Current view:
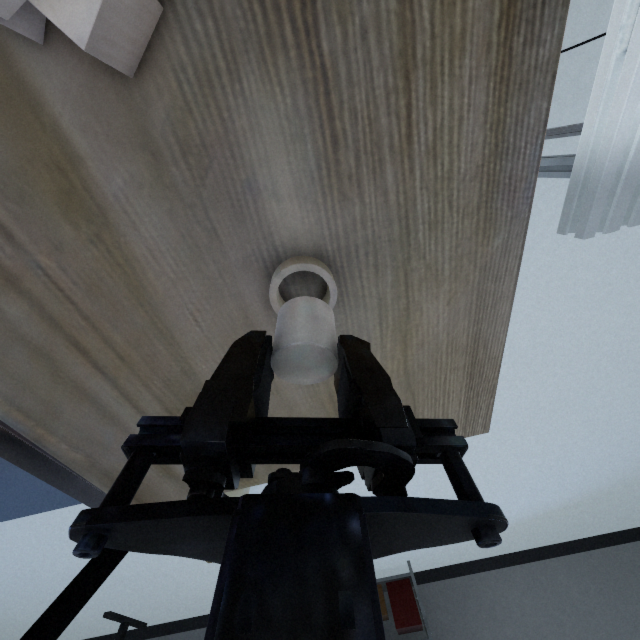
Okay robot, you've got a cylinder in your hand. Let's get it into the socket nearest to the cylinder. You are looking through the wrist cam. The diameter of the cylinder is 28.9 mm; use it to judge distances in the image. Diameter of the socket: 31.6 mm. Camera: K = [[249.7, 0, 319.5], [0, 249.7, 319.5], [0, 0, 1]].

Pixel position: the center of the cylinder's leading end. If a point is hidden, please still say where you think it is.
(306, 318)

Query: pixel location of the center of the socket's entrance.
(303, 296)

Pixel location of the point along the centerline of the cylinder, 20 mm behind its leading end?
(305, 348)

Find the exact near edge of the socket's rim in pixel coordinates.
(301, 270)

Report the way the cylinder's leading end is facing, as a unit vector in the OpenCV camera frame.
[-0.02, -0.67, 0.74]

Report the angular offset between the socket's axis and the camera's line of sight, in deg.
25

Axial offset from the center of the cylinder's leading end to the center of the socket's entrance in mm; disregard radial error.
25.3 mm

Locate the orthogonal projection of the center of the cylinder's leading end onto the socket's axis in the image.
(305, 317)

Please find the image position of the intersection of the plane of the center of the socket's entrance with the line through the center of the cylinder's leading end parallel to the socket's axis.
(304, 297)

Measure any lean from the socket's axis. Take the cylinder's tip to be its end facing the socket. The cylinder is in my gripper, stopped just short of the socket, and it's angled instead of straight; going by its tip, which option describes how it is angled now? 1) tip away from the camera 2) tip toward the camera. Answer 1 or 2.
2

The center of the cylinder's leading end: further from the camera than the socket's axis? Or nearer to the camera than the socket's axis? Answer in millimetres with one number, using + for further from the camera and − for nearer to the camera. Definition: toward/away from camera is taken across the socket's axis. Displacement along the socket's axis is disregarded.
0.5

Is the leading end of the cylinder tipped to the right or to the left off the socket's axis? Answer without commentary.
right

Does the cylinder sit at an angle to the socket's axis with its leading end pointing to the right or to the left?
right

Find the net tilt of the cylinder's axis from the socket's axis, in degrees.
12
